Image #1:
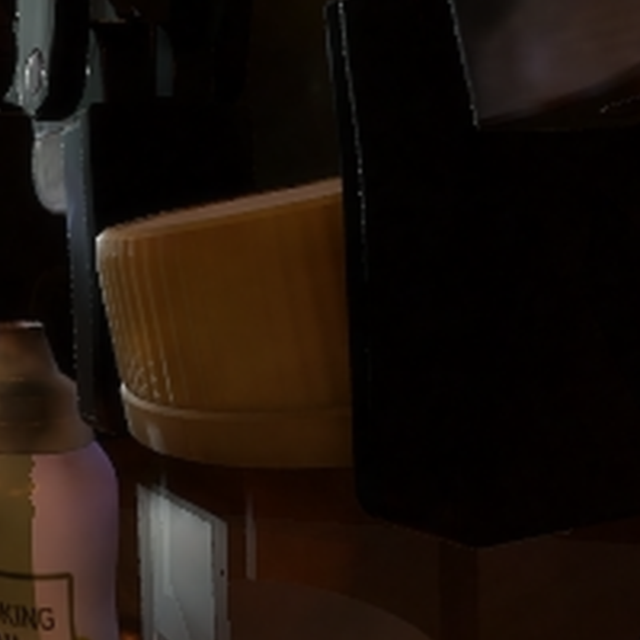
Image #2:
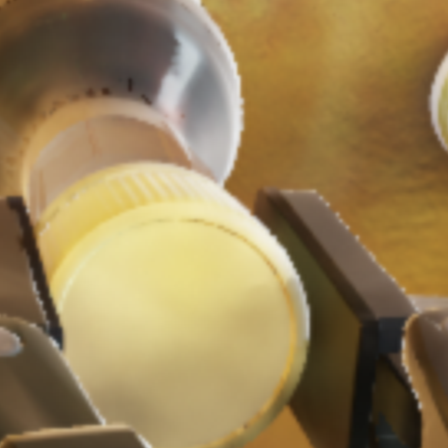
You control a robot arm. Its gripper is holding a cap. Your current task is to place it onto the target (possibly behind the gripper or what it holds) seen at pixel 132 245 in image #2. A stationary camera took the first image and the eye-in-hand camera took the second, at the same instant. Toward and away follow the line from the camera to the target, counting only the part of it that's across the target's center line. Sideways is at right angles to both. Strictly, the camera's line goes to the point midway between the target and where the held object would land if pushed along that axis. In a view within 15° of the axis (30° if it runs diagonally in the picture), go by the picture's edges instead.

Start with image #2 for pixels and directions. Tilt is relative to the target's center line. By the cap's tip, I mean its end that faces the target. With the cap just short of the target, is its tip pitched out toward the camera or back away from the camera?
Back away from the camera
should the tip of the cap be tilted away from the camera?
no
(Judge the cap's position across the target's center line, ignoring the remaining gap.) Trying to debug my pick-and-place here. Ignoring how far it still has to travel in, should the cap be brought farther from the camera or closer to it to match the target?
Closer
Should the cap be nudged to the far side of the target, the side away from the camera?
No
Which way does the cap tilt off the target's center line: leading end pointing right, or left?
left
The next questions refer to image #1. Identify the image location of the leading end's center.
[309, 402]
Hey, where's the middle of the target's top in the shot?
[291, 480]
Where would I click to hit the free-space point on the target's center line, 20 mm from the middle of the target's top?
[284, 270]
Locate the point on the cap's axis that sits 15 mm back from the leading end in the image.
[280, 250]
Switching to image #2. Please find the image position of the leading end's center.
[142, 287]
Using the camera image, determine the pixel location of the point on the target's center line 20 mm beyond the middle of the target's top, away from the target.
[153, 312]
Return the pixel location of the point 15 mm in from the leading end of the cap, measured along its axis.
[165, 325]
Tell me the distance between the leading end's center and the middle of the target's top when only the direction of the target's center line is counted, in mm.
7.0
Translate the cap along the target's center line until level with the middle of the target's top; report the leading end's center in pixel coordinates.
[134, 264]
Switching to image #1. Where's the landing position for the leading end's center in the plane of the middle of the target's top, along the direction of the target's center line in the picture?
[312, 474]
